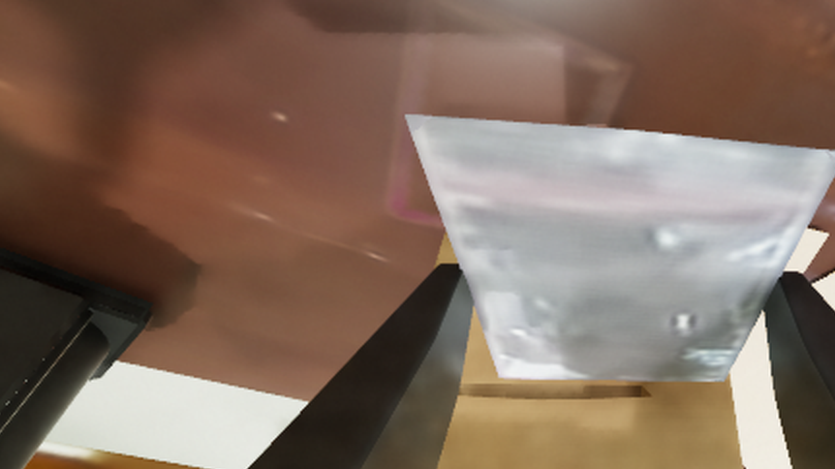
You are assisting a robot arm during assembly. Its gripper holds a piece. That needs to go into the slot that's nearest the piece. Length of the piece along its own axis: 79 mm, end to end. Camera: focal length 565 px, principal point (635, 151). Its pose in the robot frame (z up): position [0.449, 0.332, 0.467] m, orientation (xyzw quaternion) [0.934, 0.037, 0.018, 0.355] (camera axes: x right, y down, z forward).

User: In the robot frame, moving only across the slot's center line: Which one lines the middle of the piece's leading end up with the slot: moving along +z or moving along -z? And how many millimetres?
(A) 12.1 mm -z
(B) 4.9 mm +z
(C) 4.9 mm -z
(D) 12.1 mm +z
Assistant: C
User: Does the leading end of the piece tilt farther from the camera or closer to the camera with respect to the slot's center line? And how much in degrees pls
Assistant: 7° farther
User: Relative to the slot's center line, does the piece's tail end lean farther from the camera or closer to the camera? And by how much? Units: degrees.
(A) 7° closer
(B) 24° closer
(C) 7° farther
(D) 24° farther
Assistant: A
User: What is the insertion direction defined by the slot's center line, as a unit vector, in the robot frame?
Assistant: [0.04, -1.00, 0.00]
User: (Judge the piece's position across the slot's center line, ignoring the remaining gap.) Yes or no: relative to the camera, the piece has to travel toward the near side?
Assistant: No
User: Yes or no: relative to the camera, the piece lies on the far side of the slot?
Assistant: No
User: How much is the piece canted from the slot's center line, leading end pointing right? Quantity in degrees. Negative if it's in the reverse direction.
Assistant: 1
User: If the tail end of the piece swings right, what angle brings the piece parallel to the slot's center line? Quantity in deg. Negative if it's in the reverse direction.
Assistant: 1
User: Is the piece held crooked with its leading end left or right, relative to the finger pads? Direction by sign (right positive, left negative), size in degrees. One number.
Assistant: 1
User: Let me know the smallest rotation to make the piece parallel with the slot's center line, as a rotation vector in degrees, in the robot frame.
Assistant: [-7, 0, 0]
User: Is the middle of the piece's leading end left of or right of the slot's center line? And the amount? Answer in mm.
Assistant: 14.7 mm right
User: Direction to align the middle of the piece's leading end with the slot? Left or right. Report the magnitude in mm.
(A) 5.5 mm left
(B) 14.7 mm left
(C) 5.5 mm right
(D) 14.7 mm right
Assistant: B
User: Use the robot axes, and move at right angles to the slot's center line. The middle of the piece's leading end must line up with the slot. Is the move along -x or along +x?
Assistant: -x
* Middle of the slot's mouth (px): (547, 391)
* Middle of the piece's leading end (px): (612, 378)
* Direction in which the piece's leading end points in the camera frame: [-0.04, 0.66, 0.75]
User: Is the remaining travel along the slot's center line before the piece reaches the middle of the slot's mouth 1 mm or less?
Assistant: No
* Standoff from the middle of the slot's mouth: 16.7 mm
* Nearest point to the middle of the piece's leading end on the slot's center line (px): (542, 356)
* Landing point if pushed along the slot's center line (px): (612, 413)
